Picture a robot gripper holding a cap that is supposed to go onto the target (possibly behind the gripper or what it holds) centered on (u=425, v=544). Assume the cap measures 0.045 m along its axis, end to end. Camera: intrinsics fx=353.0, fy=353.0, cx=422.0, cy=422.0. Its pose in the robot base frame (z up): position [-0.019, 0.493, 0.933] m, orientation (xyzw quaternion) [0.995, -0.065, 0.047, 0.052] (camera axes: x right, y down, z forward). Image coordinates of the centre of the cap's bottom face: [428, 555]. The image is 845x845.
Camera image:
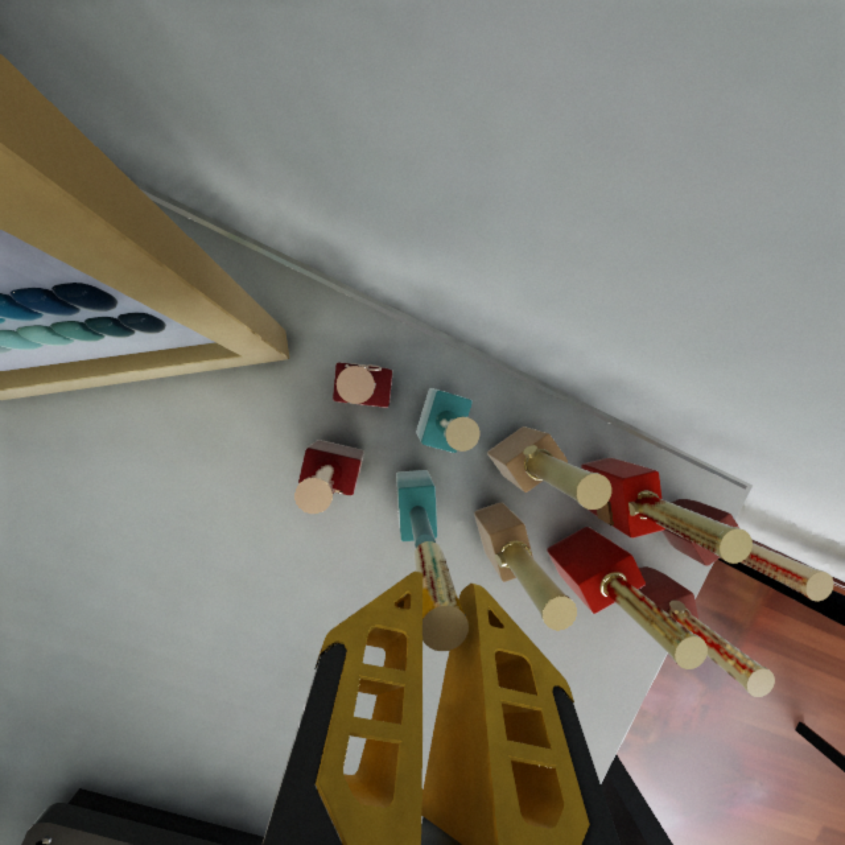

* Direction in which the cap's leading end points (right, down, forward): [-0.09, -0.12, 0.99]
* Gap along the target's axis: 7 mm
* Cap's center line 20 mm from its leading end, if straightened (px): [434, 581]
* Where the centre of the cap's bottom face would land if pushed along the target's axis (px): [426, 547]

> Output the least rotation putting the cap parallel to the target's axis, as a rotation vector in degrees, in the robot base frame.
[-1, 1, 0]

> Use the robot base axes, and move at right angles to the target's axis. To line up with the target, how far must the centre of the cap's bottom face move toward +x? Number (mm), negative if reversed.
0

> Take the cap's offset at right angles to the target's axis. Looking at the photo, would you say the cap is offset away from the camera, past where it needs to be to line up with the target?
Yes

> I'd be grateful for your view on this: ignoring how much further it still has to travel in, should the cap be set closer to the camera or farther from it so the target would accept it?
closer

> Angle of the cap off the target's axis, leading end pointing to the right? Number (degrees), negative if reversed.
1

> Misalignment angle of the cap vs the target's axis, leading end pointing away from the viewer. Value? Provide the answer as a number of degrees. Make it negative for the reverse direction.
-1

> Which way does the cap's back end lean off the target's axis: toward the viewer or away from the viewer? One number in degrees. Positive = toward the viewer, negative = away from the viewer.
-1

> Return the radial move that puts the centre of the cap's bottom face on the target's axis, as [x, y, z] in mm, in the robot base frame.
[-0.2, 1.8, 0.0]

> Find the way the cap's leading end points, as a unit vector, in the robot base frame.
[0.01, 0.02, -1.00]
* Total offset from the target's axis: 2 mm
